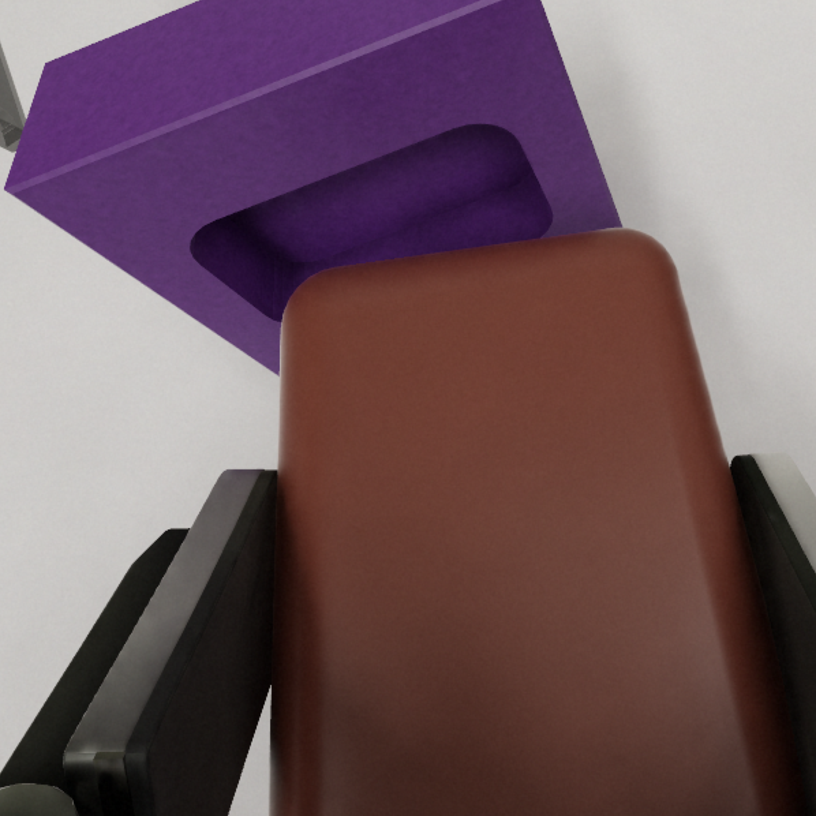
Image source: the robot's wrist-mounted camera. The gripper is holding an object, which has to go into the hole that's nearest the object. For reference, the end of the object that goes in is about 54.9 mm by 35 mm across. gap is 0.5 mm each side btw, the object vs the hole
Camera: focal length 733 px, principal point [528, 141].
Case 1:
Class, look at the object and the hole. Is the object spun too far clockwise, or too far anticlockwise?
clockwise

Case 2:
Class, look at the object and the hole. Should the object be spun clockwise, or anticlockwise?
anticlockwise

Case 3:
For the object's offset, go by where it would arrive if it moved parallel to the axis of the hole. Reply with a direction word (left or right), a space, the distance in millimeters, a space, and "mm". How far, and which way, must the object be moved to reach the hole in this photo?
left 14.5 mm

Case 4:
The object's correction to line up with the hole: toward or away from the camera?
Away

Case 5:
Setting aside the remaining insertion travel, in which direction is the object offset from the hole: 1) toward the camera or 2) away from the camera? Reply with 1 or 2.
1

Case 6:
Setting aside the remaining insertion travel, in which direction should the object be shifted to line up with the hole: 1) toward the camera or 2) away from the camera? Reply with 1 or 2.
2

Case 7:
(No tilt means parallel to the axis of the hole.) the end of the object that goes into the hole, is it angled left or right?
right

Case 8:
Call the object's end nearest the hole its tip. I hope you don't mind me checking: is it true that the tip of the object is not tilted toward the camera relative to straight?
No

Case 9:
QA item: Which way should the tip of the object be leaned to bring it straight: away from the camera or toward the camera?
The tip should be leaned 12.3° away from the camera.
